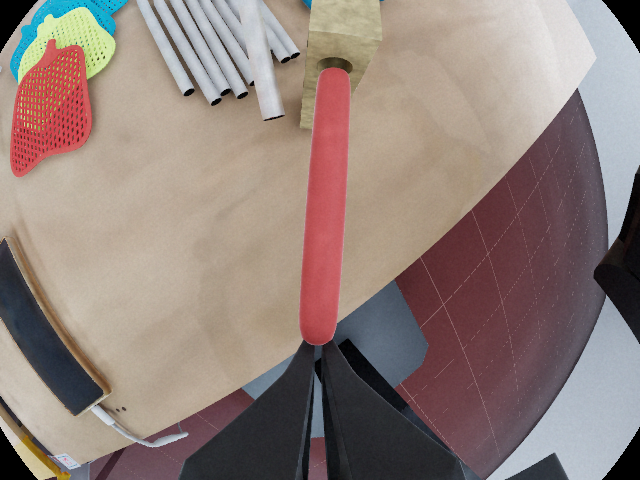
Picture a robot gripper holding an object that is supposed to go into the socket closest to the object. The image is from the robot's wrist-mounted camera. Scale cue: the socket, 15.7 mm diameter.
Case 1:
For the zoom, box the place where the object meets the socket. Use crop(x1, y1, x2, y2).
crop(250, 0, 470, 220)
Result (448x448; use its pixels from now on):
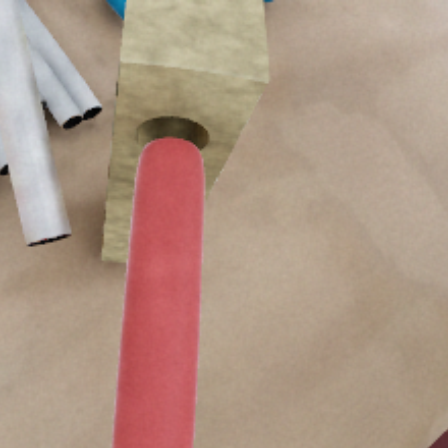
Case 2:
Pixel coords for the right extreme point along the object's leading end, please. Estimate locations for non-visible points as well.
(202, 155)
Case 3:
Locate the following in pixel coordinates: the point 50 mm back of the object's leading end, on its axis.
(156, 399)
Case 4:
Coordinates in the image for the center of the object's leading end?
(171, 153)
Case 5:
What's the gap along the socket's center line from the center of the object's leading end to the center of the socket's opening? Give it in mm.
8 mm
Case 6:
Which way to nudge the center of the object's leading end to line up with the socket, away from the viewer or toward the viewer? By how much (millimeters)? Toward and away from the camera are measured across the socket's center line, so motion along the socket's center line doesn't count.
Away, 5 mm
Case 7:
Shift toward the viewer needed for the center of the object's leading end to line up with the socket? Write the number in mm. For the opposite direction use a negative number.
-5
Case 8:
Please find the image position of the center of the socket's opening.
(171, 137)
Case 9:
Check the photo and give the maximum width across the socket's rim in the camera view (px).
76 px
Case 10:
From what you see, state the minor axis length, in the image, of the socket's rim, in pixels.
40 px
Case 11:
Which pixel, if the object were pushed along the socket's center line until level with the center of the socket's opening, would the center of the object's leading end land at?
(173, 122)
